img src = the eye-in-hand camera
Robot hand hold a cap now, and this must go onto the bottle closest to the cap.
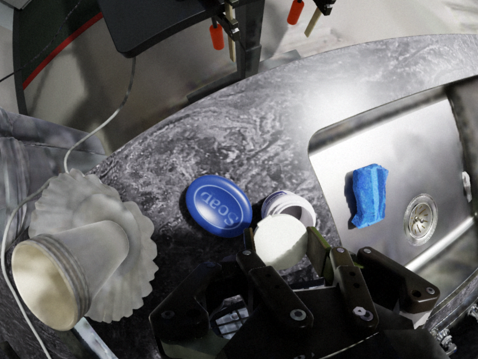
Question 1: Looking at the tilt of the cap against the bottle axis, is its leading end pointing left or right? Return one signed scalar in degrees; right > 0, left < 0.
-2.0
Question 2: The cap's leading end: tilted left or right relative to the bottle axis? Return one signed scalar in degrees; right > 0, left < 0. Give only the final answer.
-2.0
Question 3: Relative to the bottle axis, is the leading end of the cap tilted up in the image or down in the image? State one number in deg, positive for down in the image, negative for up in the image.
-2.2
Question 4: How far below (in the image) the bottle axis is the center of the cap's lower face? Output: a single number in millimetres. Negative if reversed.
7.4
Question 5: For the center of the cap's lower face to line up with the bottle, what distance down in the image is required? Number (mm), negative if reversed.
-7.4
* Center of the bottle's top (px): (294, 225)
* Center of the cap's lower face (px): (279, 240)
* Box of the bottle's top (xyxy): [273, 203, 314, 245]
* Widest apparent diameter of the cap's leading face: 56 px
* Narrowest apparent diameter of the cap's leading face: 51 px
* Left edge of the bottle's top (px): (273, 225)
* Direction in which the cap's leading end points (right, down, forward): [-0.03, -0.25, 0.97]
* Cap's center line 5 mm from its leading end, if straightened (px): (280, 242)
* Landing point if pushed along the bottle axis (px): (275, 233)
